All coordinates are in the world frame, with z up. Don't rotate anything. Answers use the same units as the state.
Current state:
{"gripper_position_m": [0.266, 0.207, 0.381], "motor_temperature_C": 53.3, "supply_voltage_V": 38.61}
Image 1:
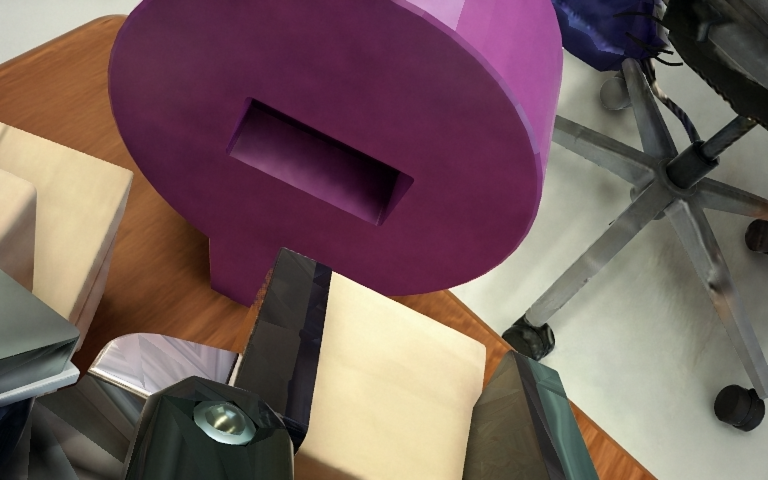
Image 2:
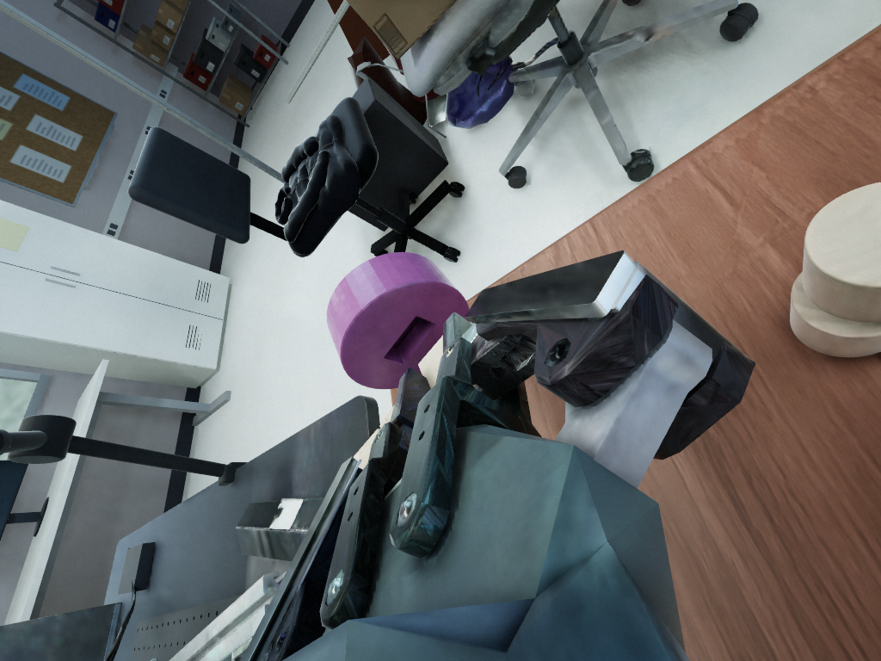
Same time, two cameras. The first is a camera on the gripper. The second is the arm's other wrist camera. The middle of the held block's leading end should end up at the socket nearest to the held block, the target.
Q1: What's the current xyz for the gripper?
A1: [0.266, 0.207, 0.381]

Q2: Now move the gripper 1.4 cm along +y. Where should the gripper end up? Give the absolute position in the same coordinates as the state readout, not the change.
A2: [0.266, 0.221, 0.381]

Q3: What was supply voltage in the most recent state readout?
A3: 38.61 V
